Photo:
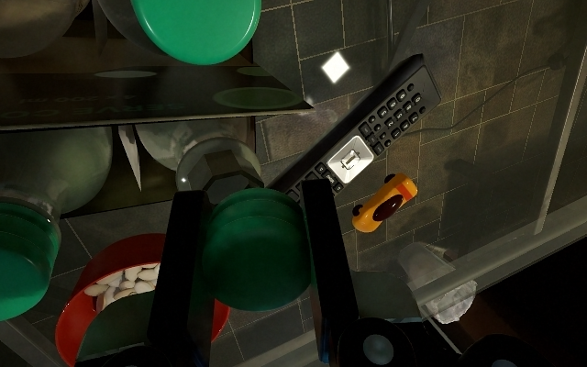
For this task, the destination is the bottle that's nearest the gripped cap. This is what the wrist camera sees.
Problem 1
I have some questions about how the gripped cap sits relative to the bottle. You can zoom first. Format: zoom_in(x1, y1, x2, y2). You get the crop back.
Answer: zoom_in(130, 120, 340, 330)
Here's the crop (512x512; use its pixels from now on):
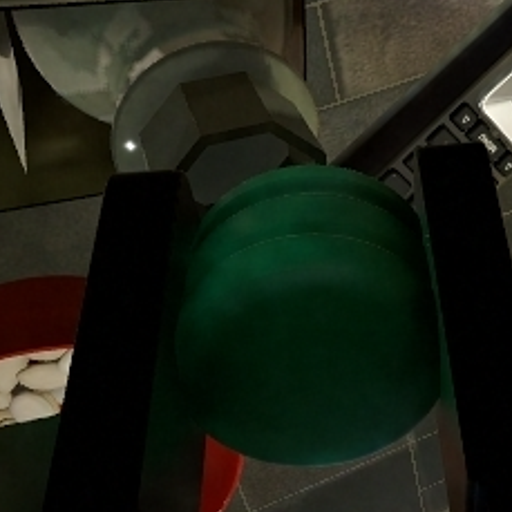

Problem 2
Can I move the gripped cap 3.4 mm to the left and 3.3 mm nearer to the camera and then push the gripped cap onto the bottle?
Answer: No. Tilt the gripped cap's tail end 15.0 deg to the right and 5.7 deg further from the camera, pivoting on its leading end. Then make that move, and guide it straight on.

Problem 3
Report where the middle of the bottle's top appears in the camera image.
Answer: (248, 201)

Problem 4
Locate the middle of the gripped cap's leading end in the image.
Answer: (312, 265)

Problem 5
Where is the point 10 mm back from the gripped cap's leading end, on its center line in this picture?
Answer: (313, 327)

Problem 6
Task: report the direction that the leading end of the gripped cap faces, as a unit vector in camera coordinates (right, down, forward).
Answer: [-0.10, -0.50, 0.86]

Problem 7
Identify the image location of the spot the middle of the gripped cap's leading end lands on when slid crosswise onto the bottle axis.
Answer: (272, 257)

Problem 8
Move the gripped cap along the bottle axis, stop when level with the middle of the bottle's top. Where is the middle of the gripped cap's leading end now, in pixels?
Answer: (285, 210)
